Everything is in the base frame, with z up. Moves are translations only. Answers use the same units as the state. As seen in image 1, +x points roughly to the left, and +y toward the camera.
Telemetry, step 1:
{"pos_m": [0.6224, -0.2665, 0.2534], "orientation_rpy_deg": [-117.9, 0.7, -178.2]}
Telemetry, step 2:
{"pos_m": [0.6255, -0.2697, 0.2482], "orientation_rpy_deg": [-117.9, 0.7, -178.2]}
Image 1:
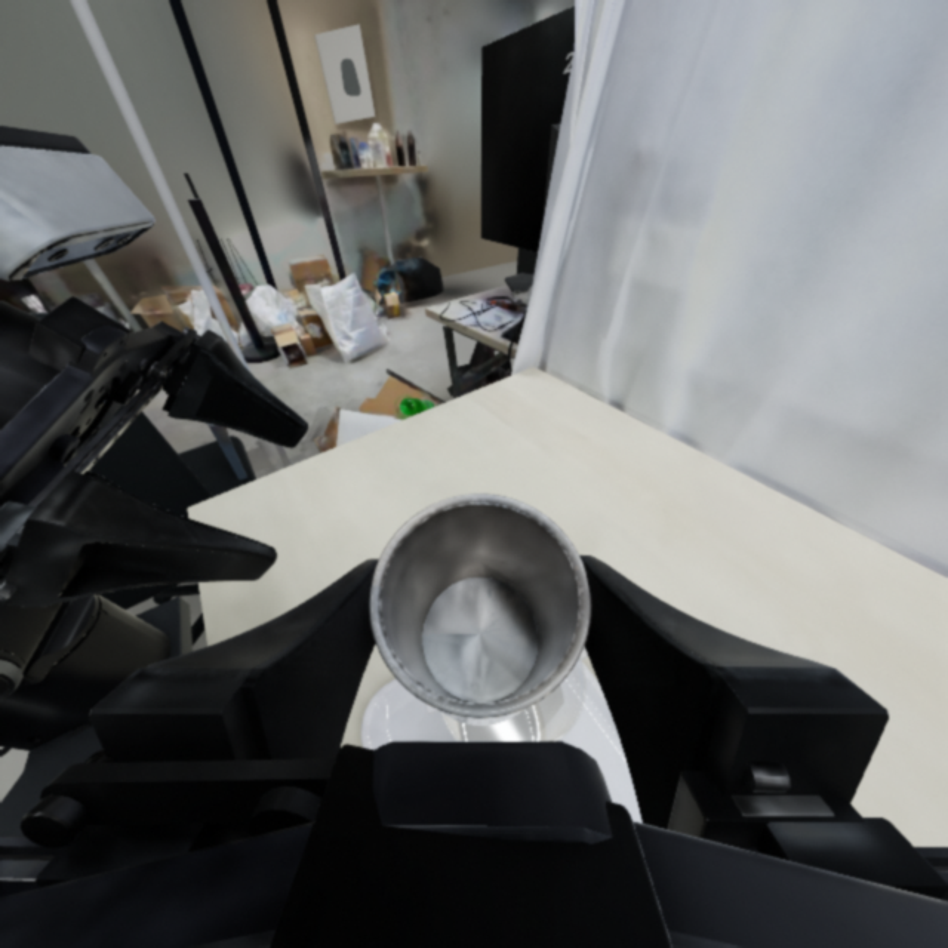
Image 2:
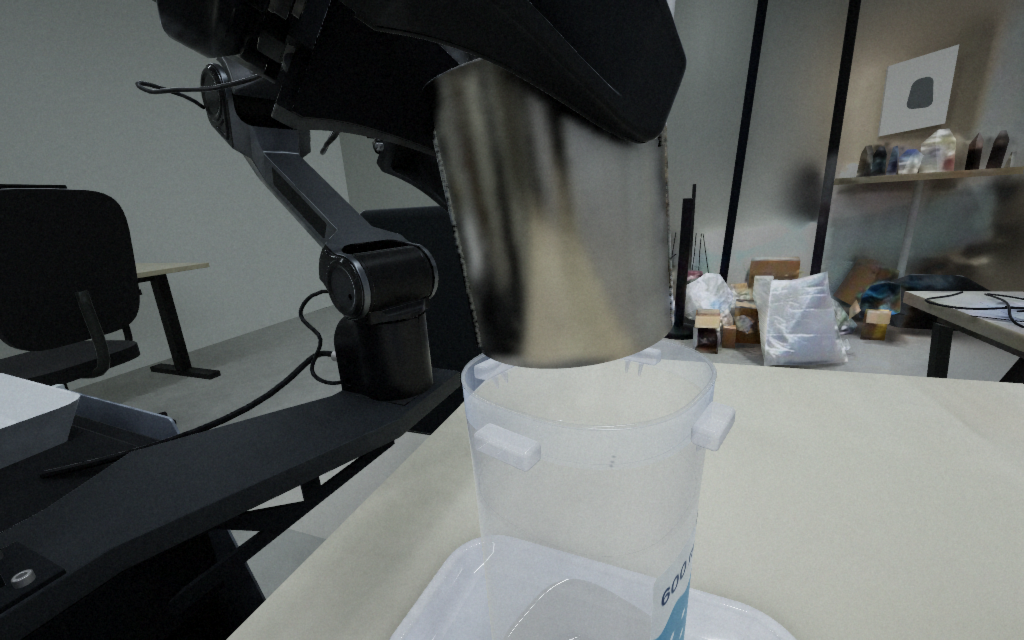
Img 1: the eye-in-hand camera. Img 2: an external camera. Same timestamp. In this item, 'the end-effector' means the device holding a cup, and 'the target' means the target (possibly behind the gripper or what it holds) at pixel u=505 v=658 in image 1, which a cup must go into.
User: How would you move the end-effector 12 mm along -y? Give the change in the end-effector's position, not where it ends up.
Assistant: [0.0000, -0.0120, 0.0000]
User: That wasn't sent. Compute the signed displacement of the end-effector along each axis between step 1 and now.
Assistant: [0.0031, -0.0032, -0.0052]
